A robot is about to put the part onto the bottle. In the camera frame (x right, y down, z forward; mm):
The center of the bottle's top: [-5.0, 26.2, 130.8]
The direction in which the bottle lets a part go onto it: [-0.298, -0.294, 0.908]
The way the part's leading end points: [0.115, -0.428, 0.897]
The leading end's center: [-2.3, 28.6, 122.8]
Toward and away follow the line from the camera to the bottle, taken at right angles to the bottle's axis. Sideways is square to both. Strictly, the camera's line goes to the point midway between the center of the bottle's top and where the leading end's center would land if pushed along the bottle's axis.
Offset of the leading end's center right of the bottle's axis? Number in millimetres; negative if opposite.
+0.2
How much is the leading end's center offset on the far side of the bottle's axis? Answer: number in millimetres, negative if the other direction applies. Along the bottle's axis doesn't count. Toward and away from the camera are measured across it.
-0.1
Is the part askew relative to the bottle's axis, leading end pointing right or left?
Right
